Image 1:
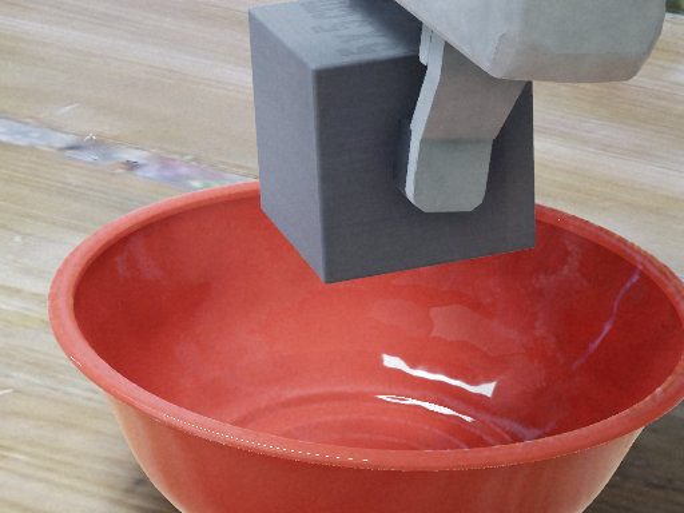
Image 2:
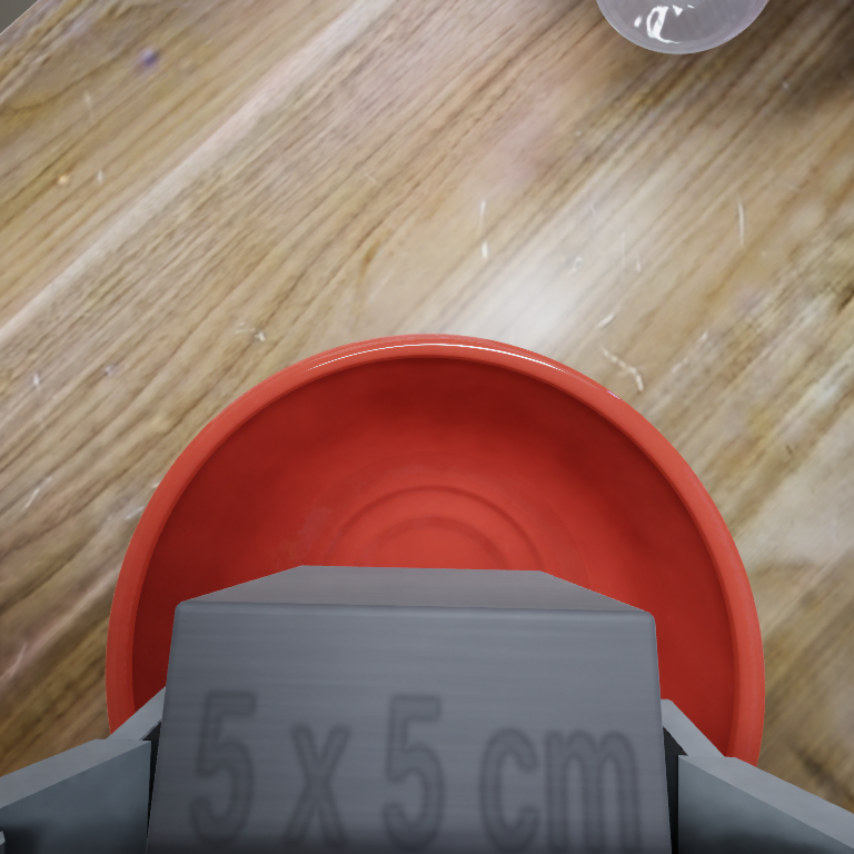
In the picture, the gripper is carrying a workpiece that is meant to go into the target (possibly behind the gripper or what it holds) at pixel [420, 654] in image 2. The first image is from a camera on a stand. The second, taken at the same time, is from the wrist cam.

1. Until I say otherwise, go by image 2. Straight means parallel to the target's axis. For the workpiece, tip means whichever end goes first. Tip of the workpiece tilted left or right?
Left
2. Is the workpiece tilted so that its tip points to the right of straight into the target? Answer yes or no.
no
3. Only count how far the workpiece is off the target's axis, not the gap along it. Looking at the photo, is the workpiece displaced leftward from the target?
No
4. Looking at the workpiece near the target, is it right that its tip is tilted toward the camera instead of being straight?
No
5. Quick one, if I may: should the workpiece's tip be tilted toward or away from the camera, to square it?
Toward
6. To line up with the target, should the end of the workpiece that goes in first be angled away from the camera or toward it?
toward
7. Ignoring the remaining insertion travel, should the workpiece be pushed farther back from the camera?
No.
